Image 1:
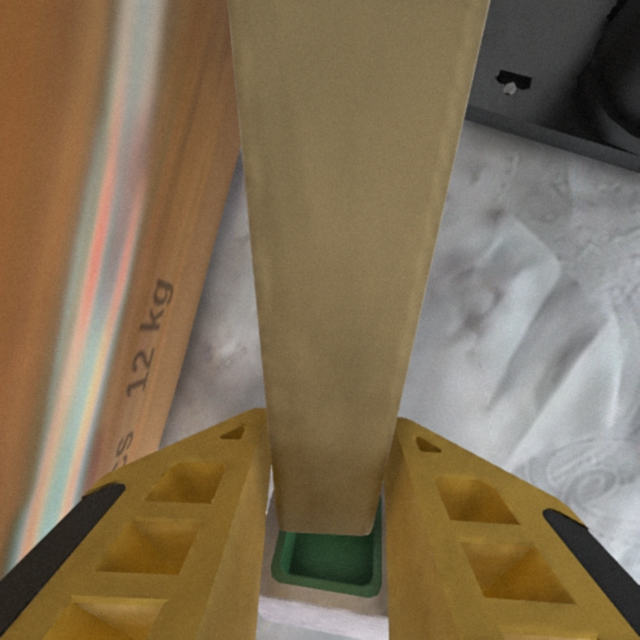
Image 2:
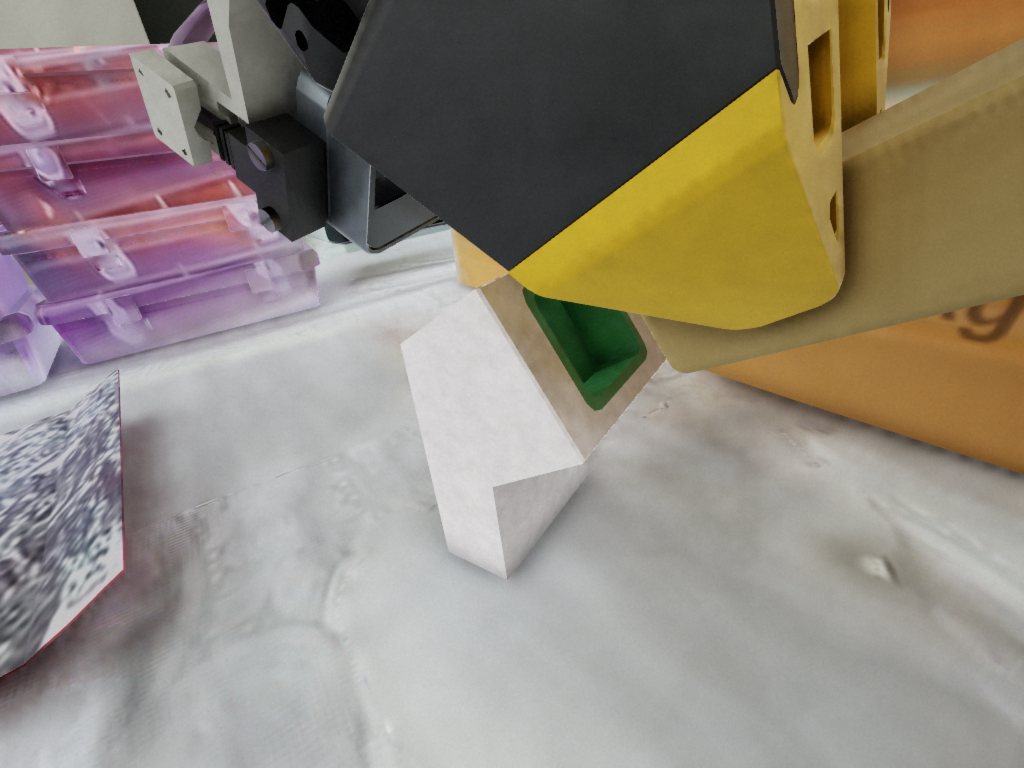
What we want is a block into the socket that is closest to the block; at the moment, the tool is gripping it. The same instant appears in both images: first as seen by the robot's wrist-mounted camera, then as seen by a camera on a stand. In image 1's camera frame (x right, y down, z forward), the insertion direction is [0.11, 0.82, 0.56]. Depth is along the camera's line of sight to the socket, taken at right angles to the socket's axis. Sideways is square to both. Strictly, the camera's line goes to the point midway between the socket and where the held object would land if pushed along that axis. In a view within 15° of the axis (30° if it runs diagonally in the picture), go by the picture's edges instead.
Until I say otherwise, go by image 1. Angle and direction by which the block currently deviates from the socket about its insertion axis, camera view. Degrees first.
7° counterclockwise
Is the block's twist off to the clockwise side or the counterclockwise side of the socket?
counterclockwise
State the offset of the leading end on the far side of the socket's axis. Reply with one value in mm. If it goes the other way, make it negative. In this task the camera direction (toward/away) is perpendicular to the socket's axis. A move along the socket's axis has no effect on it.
2.2
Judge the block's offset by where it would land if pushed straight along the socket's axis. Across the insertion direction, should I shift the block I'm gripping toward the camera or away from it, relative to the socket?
I should shift it toward the camera.
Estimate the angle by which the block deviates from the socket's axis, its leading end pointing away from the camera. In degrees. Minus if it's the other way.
-1
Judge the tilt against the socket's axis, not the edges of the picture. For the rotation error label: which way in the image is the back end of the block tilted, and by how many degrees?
Right, 8°
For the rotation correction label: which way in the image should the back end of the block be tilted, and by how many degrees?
Left, 8°
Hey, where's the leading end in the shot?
(325, 493)
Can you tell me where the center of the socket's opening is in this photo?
(329, 529)
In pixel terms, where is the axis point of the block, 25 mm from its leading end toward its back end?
(328, 439)
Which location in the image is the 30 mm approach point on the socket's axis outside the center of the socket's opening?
(319, 481)
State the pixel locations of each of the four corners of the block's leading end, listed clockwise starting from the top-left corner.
(288, 457), (363, 460), (370, 538), (278, 534)
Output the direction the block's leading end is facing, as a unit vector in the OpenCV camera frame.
[-0.02, 0.85, 0.52]
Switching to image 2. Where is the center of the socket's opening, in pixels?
(592, 324)
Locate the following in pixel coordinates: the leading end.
(668, 298)
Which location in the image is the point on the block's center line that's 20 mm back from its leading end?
(769, 260)
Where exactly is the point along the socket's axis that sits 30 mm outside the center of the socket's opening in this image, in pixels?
(715, 261)
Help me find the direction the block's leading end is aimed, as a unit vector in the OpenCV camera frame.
[-0.61, 0.19, 0.77]
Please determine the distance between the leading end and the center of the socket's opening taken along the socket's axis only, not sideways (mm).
18.6
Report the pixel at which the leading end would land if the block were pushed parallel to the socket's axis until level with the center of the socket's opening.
(597, 333)
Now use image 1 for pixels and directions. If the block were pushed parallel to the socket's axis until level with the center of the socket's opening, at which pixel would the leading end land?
(330, 521)
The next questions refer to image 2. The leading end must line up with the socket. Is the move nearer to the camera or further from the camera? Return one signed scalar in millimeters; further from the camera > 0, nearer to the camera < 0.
-0.3
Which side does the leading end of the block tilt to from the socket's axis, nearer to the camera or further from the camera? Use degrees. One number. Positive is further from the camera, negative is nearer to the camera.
6
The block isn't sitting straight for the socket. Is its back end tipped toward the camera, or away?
Toward
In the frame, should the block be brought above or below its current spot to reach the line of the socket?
Above
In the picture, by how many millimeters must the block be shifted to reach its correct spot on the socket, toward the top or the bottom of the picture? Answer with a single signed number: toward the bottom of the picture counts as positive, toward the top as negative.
-2.3 mm
